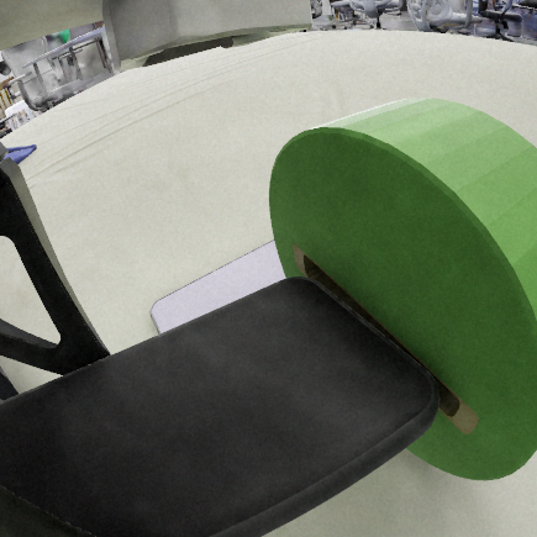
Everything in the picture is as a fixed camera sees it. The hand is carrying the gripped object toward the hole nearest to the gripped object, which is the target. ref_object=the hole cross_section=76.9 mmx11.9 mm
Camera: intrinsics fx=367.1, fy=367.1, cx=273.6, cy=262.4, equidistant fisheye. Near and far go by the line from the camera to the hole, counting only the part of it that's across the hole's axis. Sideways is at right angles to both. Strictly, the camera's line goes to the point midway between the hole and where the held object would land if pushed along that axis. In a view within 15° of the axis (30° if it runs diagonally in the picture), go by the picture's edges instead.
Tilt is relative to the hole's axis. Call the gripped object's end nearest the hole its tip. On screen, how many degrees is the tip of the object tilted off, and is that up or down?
3.2°, down
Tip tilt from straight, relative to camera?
3.0° away from the camera.
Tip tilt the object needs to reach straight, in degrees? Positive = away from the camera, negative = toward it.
-3.0°
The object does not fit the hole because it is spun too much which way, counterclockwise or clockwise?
counterclockwise
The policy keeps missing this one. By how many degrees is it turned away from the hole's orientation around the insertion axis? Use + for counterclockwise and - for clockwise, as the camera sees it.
9.4°
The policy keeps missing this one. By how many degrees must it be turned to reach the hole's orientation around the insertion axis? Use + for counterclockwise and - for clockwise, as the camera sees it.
-9.4°
